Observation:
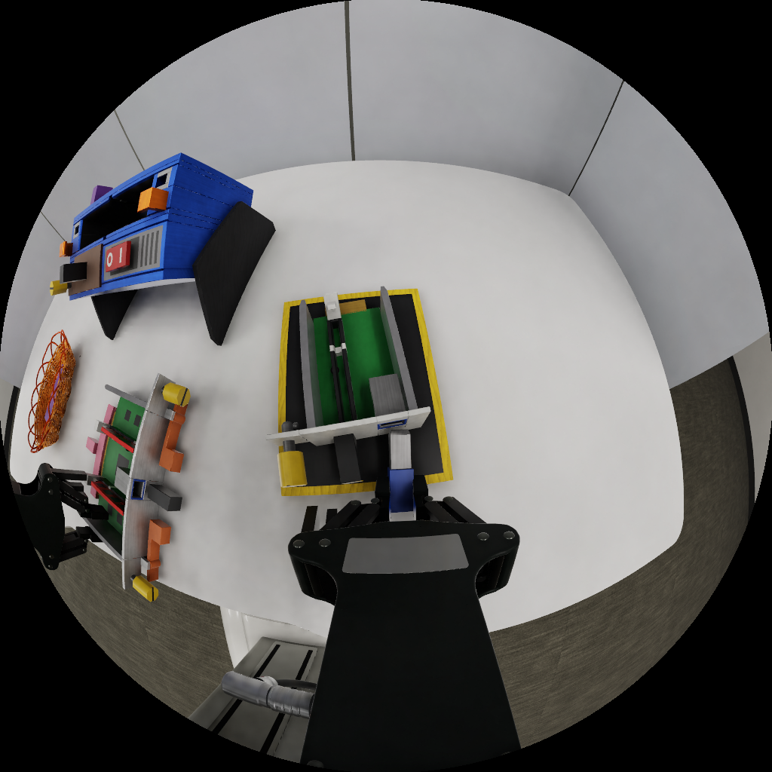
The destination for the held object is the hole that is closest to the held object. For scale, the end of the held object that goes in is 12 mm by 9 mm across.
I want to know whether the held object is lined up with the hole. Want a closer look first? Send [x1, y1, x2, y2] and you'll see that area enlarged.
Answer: [330, 400, 430, 500]
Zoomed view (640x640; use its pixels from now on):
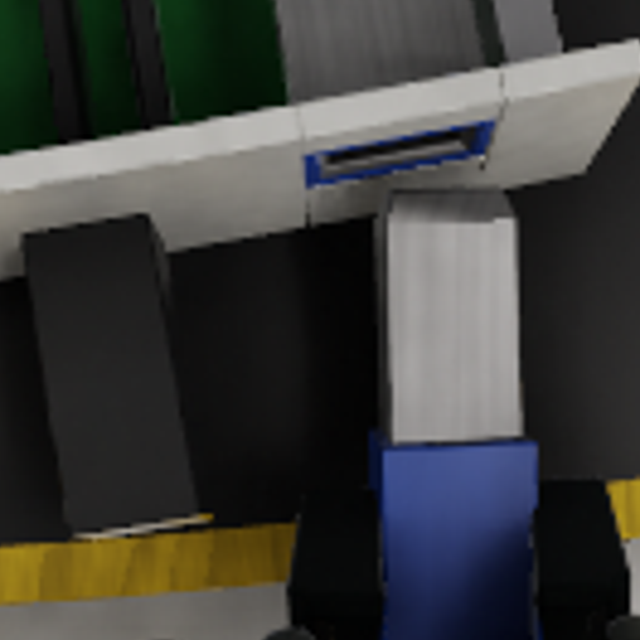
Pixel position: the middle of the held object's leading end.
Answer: [443, 188]
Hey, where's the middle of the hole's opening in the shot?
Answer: [398, 155]
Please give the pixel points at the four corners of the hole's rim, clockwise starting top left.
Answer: [323, 156], [477, 126], [468, 154], [324, 182]
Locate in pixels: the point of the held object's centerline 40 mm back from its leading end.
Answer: [454, 611]
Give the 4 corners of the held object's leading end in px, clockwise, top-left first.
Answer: [379, 189], [495, 185], [509, 186], [388, 190]
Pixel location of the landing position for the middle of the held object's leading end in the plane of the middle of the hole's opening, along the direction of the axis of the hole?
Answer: [437, 162]
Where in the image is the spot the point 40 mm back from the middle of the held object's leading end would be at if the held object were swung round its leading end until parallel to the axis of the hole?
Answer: [534, 616]
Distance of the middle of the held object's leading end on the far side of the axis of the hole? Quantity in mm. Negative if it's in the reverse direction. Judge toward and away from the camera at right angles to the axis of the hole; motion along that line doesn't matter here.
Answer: 6.1
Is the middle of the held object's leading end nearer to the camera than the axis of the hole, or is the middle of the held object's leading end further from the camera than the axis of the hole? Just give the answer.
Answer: Further
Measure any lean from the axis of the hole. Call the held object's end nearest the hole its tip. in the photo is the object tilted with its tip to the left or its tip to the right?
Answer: right
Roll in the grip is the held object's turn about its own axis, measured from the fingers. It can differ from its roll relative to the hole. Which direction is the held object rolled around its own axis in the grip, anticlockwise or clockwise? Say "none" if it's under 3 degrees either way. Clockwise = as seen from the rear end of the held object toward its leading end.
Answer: Clockwise
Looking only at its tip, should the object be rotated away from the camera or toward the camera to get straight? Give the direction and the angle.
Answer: Away from the camera, 12°
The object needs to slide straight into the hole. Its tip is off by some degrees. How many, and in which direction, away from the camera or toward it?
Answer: 12 degrees, toward the camera.
